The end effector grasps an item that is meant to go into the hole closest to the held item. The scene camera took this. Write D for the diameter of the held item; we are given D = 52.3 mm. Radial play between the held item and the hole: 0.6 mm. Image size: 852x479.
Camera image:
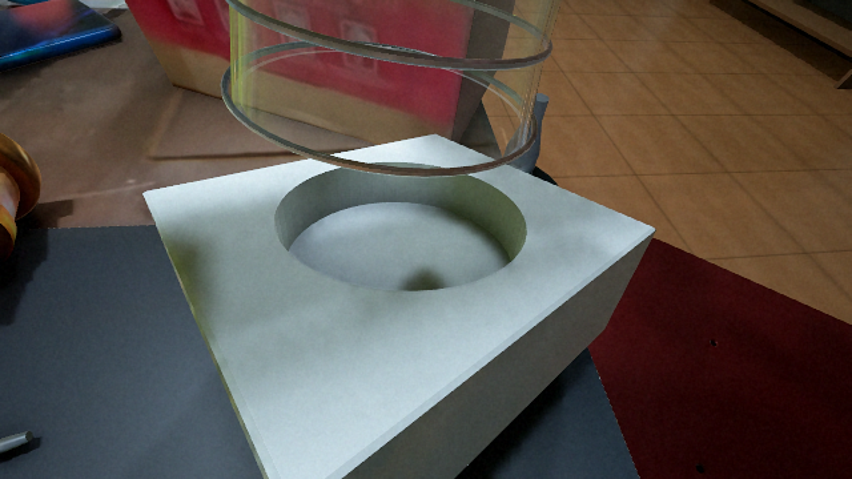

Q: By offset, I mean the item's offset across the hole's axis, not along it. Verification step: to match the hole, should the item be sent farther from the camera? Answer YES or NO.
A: YES
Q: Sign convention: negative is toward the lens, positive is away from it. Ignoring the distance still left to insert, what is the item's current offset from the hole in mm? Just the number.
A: -2.6
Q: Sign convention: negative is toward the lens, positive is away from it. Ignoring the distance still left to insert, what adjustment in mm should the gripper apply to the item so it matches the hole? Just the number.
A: 2.6
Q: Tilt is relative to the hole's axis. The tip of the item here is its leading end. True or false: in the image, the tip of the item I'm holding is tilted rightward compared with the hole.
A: False
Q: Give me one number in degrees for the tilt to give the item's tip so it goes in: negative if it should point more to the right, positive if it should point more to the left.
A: -5°
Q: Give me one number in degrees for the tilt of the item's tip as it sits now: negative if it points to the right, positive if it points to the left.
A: +5°
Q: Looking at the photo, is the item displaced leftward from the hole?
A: Yes
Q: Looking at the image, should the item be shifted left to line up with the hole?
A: No
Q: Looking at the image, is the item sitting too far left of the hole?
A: Yes
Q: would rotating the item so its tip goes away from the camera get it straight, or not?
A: no
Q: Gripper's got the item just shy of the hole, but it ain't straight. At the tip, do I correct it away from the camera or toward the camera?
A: Toward
